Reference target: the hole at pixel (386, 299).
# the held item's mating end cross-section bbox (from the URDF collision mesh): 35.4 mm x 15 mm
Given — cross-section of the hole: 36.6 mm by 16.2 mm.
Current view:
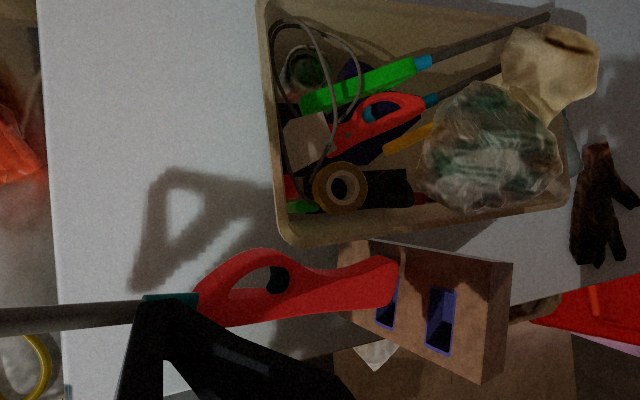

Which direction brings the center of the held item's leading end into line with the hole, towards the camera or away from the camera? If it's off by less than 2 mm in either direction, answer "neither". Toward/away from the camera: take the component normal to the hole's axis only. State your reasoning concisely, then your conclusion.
Leading end at (389, 279), hole at (386, 299)
Gap along the axis ≈ 0.2 mm
Pushed straight in, it lands at (389, 279)
Its miss has a component of 5.8 px towards the camera
Scale that way ≈ 1.06 px/mm
Offset = 5.8 / 1.06 = 5.5 mm
Final answer: away

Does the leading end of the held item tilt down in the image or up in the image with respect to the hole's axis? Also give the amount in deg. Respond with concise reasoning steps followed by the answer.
Leading end at (389, 279)
50 mm back along its center line: (343, 282)
If it were straight, that would be at (343, 281)
The difference has a component of 1.0 px down in the image
At about 1.58 px/mm, that's 1.0 / 1.58 = 0.6 mm
Its tail end leans asin(0.6 / 50) = 1° that way, so its leading end points up in the image
Final answer: 1° up

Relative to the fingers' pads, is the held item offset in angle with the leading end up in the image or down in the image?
up

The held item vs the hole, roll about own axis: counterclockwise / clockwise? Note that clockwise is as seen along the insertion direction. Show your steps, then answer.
Across its leading end, its midline runs from (386, 292) to (392, 266)
Matched to the hole, that would run from (388, 293) to (391, 266)
So it's rolled about 7° clockwise
Final answer: clockwise

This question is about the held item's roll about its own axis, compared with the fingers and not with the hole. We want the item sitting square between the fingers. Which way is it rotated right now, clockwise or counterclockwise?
Right now it's rotated counterclockwise, by 18°.

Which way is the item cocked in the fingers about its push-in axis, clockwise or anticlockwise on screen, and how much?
anticlockwise, 18°
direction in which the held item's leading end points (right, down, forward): [0.76, 0.14, 0.64]
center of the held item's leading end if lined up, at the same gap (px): (386, 299)
